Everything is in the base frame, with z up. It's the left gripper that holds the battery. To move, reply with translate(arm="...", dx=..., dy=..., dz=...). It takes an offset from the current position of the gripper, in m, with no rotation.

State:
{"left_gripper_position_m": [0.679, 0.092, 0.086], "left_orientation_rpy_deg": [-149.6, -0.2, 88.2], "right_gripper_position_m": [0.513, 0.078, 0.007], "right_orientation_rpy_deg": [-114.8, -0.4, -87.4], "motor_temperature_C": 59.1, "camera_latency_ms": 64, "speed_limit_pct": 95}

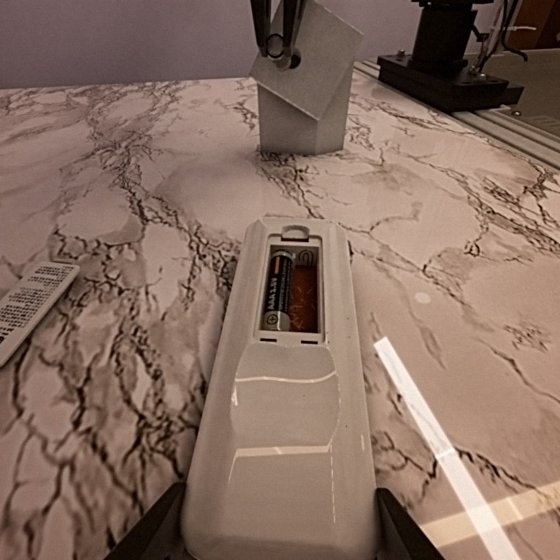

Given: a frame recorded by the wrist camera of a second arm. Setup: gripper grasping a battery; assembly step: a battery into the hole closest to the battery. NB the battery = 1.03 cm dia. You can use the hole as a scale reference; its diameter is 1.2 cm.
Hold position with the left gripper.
translate(arm="left", dx=0.000, dy=0.000, dz=0.000)
